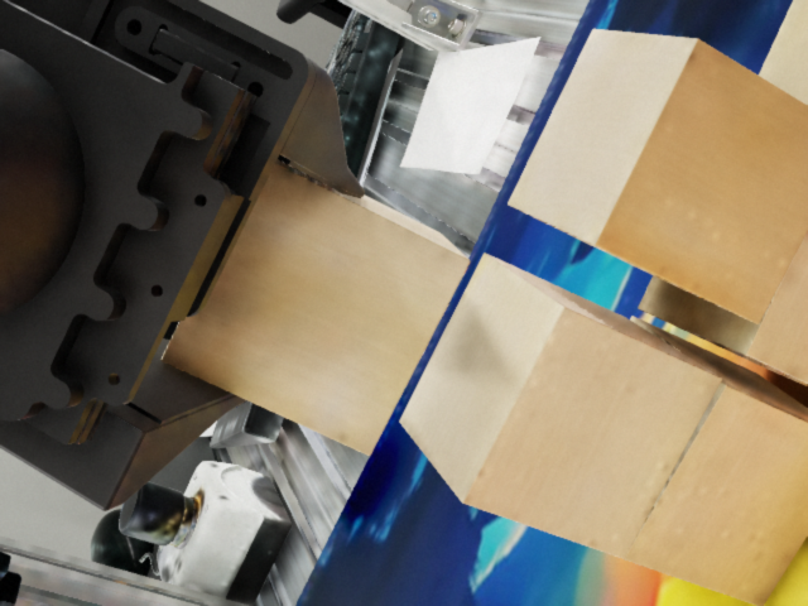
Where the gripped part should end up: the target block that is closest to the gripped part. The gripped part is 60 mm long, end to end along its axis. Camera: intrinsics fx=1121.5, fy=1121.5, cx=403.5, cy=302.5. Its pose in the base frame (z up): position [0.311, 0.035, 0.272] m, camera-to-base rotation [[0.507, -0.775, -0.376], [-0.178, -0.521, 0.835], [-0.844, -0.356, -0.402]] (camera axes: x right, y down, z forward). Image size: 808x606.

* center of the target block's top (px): [473, 369]
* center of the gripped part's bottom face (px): [408, 336]
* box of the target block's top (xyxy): [397, 250, 565, 505]
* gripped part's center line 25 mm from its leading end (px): [329, 298]
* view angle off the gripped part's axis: 79°
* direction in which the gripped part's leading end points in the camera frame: [0.89, 0.43, 0.17]
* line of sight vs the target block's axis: 62°
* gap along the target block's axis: 22.2 mm
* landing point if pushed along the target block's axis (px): [472, 363]
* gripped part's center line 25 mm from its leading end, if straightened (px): [332, 305]
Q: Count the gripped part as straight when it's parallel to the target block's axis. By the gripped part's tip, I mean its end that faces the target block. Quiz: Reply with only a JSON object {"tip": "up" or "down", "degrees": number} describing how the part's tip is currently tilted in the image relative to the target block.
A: {"tip": "down", "degrees": 3}
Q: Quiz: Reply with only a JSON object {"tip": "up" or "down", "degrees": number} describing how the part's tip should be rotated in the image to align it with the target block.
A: {"tip": "up", "degrees": 3}
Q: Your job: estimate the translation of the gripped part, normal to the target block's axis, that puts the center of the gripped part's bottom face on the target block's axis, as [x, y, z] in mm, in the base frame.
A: [-0.7, -2.3, 0.0]
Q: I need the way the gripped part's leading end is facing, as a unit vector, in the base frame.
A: [0.05, -0.24, -0.97]
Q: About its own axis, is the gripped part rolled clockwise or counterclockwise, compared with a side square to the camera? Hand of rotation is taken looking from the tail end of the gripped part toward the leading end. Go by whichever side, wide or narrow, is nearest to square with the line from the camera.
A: clockwise
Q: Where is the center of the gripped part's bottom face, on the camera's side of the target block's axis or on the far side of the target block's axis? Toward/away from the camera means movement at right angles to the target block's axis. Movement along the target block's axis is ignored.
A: far side
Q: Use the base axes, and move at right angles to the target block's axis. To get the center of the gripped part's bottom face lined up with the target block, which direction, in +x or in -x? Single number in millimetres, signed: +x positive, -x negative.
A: -0.7
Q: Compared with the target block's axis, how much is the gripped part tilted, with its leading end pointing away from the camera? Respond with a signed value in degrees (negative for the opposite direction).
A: -14
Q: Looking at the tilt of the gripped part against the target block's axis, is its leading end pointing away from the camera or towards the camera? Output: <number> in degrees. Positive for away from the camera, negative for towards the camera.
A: -14
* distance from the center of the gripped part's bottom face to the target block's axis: 2.4 mm
